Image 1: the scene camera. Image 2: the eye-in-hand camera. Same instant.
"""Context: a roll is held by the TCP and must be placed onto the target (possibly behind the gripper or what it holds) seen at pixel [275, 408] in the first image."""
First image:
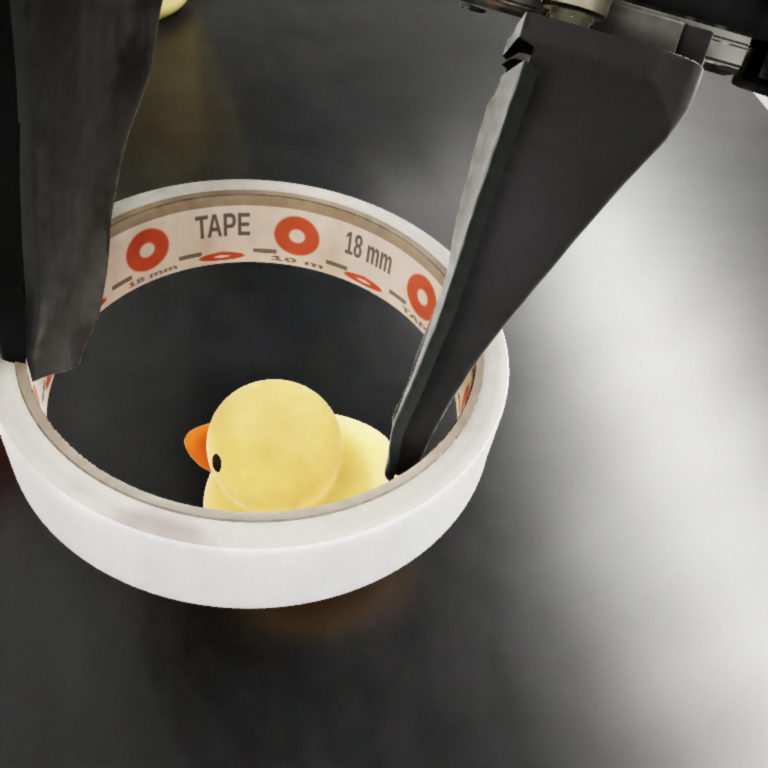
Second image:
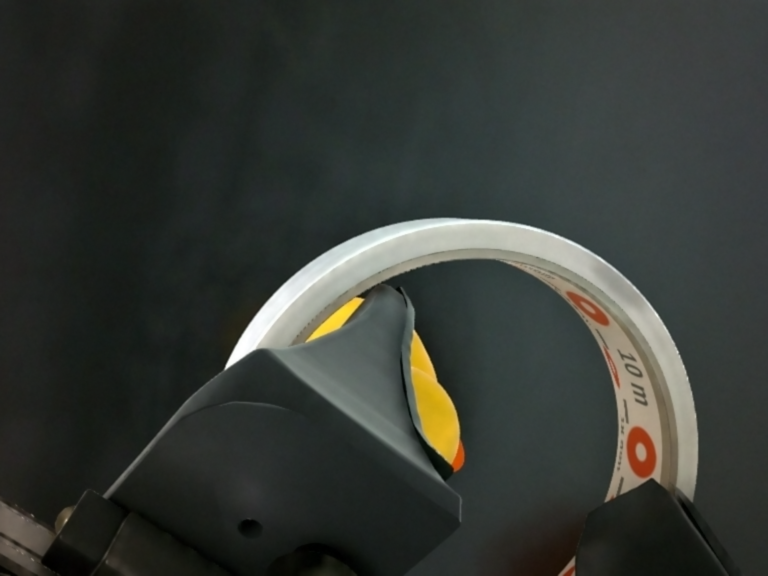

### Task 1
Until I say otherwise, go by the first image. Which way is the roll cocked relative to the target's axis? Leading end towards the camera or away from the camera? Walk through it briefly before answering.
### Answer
If it were straight, the roll would be seen about 38° from end-on
It's seen about 42° from end-on
Its rear end leans 42 - 38 = 4° away from the camera, so its leading end points towards the camera
=> towards
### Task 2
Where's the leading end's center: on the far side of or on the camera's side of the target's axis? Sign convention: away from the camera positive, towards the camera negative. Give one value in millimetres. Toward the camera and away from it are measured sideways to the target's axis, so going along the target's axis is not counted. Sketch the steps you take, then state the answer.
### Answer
The first image: leading end at (258,393), target at (275,408)
The second image: leading end at (441,449), target at (414,442)
Let g be the gap along the axis, d the offset away from the first image's camera, and s the offset to the right in the first image
s ≈ -3.3 mm
In the first image it looks 2.7 mm out along the axis: 0.6 g + 0.8 d + 0.01 s = 2.7
In the second image it looks -2.3 mm across the axis (down is positive): 0.93 d + 0.37 s = -2.3
Solving: g = 6.1 mm, d = -1.2 mm
=> -1.2
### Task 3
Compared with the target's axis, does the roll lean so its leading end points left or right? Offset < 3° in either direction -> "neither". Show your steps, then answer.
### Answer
Leading end at (258,393)
10 mm back along its center line: (258,357)
If it were straight, that would be at (257,359)
The difference has a component of 1.2 px right
At about 5.57 px/mm, that's 1.2 / 5.57 = 0.2 mm
Its rear end leans asin(0.2 / 10) = 1° that way, so its leading end points left
=> neither
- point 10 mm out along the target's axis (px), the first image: (275,376)
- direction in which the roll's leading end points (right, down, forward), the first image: [-0.12, 0.67, 0.73]
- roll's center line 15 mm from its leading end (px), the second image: (467,476)
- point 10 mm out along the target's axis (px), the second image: (431,456)
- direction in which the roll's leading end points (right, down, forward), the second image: [-0.23, -0.11, 0.97]
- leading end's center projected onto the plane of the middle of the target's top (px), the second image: (431,441)
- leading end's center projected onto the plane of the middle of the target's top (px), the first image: (258,413)
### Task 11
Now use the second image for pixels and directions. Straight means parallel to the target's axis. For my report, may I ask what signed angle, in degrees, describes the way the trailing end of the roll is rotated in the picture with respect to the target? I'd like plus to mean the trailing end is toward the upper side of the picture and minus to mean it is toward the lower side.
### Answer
-3°
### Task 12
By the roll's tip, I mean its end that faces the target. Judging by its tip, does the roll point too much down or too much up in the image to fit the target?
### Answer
up
